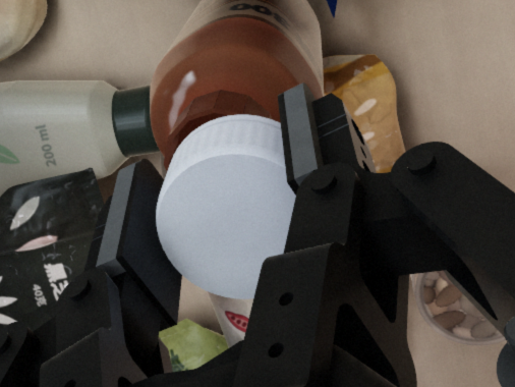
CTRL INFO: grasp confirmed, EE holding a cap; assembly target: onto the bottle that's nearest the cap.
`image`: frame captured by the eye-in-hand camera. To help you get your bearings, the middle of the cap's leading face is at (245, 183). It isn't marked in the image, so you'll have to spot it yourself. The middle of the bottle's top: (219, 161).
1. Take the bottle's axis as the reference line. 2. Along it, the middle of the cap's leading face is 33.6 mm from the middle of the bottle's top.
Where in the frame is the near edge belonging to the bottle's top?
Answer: (231, 110)
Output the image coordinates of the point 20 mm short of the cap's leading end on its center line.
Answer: (239, 226)
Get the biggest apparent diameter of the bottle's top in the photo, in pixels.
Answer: 113 px
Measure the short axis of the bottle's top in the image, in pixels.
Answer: 102 px
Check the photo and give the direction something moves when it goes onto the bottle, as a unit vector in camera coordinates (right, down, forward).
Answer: [0.13, -0.25, 0.96]
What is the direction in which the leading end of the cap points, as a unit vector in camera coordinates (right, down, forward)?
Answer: [0.11, -0.31, 0.94]
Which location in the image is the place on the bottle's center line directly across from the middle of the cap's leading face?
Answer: (203, 214)
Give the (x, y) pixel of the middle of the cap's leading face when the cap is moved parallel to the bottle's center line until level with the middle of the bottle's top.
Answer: (255, 134)
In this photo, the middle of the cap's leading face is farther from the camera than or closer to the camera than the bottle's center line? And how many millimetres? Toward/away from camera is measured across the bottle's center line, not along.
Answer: closer, 11 mm
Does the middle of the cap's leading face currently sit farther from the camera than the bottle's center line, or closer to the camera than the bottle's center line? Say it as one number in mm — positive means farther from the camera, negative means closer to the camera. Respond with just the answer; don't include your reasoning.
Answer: -11
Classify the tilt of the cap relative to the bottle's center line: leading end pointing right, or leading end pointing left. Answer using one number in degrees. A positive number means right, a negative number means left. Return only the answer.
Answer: -1
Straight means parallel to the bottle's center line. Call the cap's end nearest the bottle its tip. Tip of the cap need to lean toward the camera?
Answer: No
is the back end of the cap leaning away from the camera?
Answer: yes
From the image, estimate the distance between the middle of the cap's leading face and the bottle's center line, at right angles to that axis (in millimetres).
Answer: 14 mm
